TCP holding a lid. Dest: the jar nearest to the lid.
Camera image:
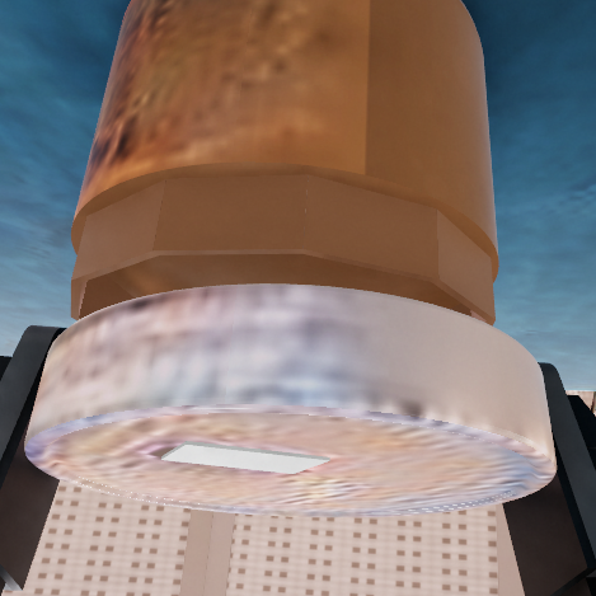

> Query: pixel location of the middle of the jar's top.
[282, 335]
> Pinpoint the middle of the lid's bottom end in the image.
[296, 395]
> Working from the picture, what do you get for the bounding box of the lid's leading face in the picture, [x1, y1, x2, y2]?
[50, 280, 542, 451]
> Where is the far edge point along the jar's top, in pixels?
[281, 379]
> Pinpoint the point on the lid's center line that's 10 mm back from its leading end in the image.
[293, 452]
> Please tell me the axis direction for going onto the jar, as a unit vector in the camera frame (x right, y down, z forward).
[0.05, -0.91, 0.40]
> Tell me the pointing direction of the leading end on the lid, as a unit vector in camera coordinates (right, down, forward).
[0.03, -0.86, 0.52]
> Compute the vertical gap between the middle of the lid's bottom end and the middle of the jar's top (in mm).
10.9
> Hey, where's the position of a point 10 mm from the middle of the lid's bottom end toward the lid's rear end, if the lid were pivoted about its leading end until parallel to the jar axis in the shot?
[292, 453]
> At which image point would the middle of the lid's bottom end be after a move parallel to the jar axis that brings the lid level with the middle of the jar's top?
[300, 337]
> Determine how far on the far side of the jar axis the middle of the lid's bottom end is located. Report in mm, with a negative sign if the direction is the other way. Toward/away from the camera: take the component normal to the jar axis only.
+0.6
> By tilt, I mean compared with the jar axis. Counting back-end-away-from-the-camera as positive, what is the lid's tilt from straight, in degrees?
-8 degrees
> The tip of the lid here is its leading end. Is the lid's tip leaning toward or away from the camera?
It's leaning away from the camera.
